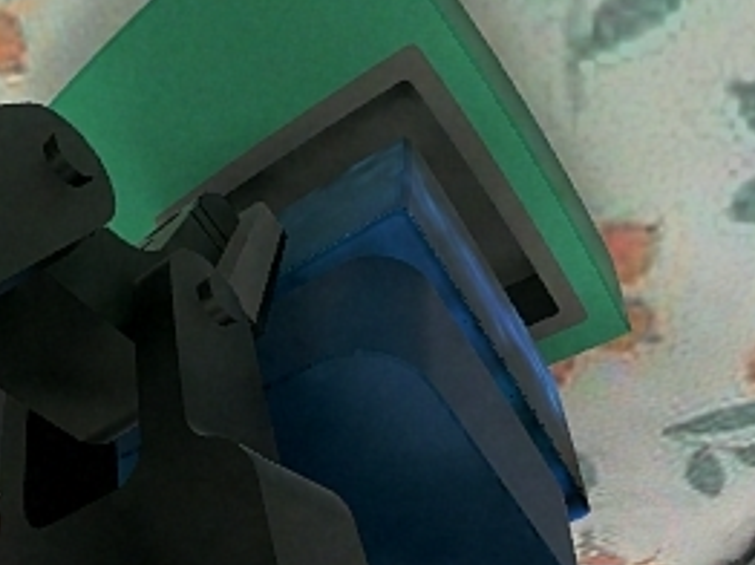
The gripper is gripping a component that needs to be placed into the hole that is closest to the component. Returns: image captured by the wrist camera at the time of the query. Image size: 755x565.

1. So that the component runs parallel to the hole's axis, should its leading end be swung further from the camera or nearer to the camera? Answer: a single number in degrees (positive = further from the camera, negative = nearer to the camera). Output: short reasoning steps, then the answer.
If it were straight, the component would be seen about 43° from end-on
It's seen about 33° from end-on
Its back end leans 43 - 33 = 10° nearer to the camera, so its leading end points further from the camera
Answer: -10
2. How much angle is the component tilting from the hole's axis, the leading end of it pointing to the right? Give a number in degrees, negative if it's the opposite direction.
-2
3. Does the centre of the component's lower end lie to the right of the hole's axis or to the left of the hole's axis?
Right
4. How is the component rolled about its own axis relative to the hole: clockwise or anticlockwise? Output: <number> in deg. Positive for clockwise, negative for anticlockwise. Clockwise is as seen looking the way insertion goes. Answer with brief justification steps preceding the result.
Across its leading end, its midline runs from (242, 397) to (491, 269)
Matched to the hole, that would run from (245, 399) to (489, 266)
So it's rolled about 2° clockwise
Answer: 2
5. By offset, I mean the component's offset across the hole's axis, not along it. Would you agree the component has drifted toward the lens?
No
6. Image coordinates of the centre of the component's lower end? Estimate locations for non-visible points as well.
(357, 339)
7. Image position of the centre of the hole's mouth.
(369, 268)
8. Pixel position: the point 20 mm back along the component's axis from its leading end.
(347, 398)
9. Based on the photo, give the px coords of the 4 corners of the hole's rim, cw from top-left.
(179, 226), (407, 76), (561, 312), (341, 400)
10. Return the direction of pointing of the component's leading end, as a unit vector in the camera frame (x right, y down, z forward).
[0.10, -0.44, 0.89]
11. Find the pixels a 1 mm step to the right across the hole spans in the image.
4.5
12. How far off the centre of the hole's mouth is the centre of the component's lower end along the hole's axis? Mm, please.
16.9 mm
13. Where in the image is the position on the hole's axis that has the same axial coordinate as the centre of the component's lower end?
(356, 317)
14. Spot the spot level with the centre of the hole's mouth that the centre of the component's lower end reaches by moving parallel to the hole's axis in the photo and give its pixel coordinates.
(369, 290)
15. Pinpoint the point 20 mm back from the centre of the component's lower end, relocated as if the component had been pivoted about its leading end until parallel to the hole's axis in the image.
(338, 411)
